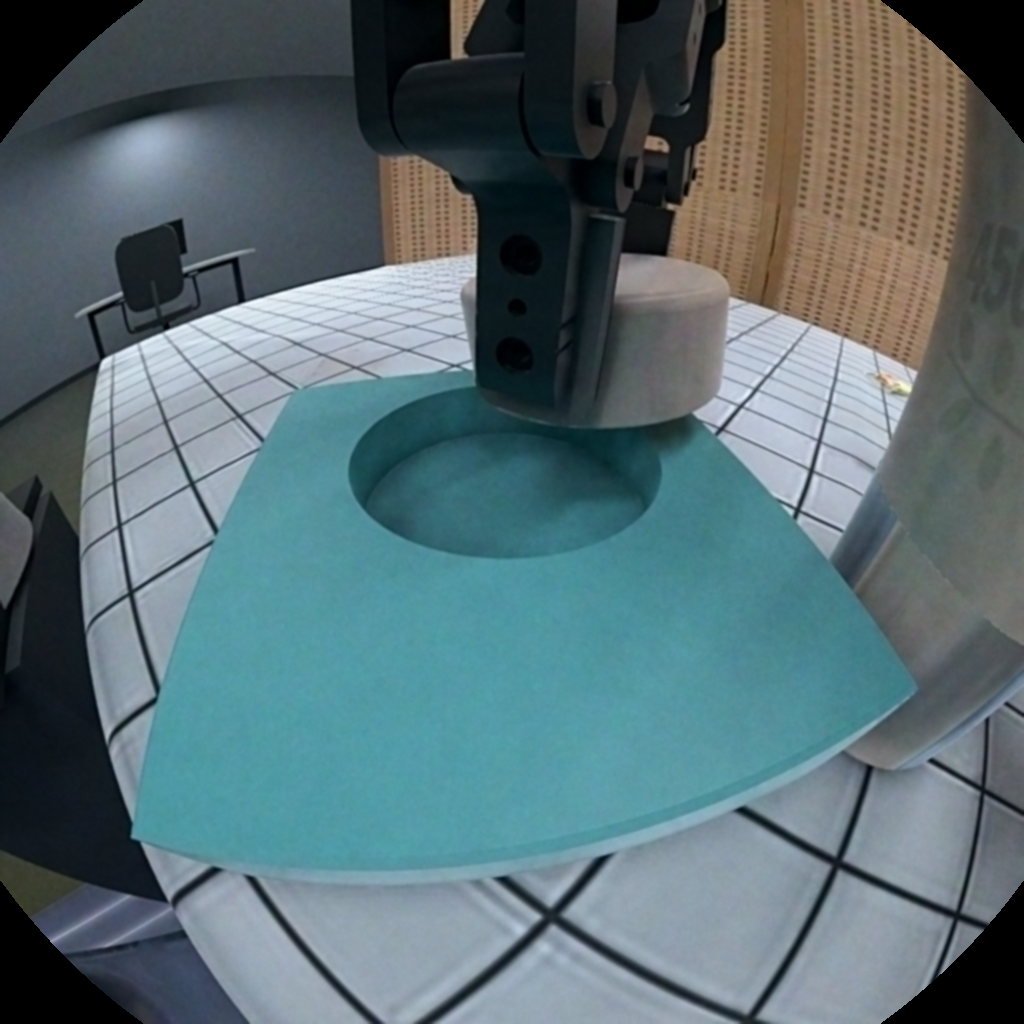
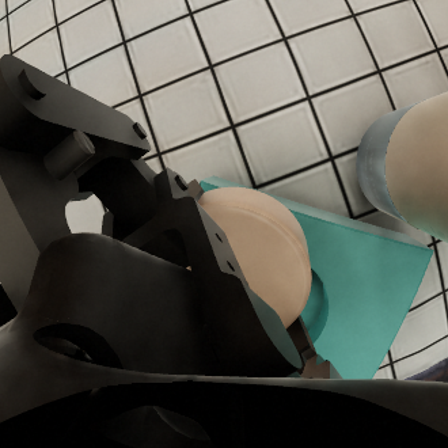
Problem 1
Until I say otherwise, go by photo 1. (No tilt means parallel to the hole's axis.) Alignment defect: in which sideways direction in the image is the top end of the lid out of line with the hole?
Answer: Left
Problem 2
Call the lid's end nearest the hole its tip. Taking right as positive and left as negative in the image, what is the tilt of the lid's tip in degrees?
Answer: 8°
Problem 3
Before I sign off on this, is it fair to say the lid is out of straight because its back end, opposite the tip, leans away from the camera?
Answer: No
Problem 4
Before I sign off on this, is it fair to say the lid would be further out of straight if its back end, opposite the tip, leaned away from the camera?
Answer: No
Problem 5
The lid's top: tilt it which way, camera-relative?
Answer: Away from the camera.
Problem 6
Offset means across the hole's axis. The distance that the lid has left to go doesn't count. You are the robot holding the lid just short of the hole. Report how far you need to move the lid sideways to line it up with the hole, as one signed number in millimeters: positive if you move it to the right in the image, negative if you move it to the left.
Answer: -20.5 mm
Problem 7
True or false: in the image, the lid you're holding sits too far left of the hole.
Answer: False
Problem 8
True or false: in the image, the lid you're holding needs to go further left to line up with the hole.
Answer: True
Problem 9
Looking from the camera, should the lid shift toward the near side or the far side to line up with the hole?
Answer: Near side
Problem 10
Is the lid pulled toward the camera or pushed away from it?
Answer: pushed
